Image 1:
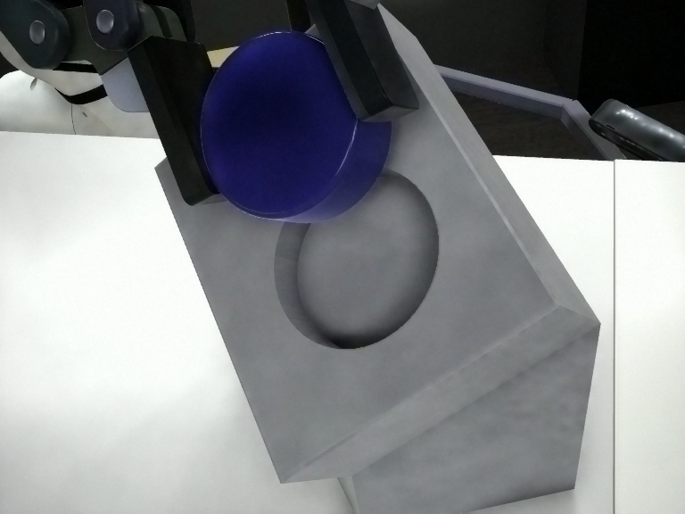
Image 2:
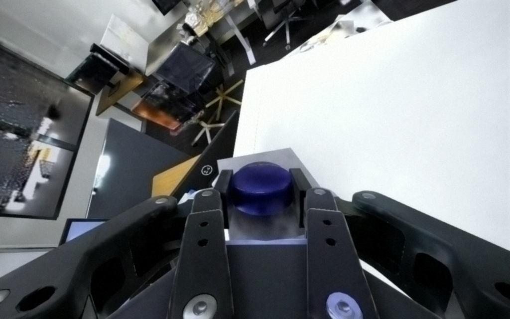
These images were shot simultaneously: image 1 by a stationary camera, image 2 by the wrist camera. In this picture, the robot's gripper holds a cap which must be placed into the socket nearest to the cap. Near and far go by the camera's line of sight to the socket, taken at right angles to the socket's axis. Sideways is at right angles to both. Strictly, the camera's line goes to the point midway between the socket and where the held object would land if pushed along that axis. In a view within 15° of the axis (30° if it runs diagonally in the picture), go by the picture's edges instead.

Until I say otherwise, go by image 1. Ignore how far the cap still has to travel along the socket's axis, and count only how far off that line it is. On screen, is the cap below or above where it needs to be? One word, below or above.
above
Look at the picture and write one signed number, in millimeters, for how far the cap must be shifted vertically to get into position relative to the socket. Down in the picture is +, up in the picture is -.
+21 mm
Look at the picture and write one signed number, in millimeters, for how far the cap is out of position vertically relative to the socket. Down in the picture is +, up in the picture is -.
-21 mm
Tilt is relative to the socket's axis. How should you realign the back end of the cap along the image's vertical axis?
Tilt it up
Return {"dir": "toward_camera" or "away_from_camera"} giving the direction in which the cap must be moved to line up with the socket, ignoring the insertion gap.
{"dir": "toward_camera"}
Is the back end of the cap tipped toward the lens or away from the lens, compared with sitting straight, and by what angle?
Toward the lens, 8°
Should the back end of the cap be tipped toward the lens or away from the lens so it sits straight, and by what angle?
Away from the lens, 8°
